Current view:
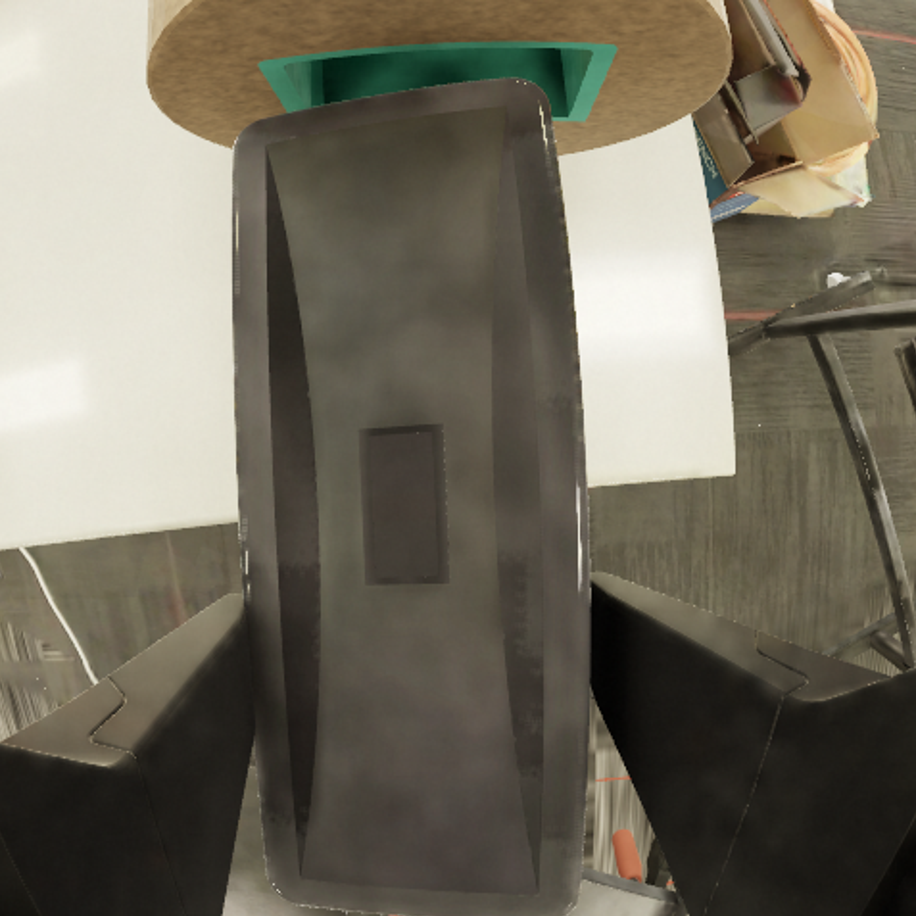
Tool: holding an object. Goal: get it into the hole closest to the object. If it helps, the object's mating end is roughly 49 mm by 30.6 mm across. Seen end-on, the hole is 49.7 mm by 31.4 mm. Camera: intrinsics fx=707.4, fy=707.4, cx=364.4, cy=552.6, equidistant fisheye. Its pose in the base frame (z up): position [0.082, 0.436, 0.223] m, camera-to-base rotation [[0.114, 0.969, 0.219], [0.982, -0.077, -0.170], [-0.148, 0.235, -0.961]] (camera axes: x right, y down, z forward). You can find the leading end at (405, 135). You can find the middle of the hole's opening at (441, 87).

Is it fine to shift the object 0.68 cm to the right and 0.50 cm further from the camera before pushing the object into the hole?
No. Swing the object's tail end 9.7 degrees further from the camera, pivoting on its leading end. Twist it 8.0 degrees clockwise, as seen from its tail end. Then make that move, and push it straight in.
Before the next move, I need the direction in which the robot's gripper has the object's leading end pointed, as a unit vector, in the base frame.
[-0.98, 0.04, -0.17]
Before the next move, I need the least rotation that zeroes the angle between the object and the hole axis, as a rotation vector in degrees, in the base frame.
[1, 10, -1]
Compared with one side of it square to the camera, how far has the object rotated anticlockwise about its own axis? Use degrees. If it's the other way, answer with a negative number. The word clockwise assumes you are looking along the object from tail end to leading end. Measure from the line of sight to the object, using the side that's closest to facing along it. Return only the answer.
10.0
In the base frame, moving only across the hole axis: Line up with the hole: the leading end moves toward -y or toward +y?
+y
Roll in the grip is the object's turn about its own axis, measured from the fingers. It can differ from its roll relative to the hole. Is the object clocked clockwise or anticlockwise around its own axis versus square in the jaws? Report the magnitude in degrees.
16.8 degrees anticlockwise
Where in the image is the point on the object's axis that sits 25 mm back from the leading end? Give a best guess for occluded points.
(414, 271)
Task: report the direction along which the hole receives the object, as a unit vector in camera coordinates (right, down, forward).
[-0.05, -0.97, -0.23]
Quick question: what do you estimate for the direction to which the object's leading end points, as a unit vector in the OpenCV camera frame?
[-0.05, -1.00, -0.06]
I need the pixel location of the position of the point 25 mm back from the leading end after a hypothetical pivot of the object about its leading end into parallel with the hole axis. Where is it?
(413, 278)
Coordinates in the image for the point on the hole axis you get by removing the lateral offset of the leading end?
(445, 143)
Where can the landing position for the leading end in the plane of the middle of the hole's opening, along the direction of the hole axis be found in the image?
(401, 78)
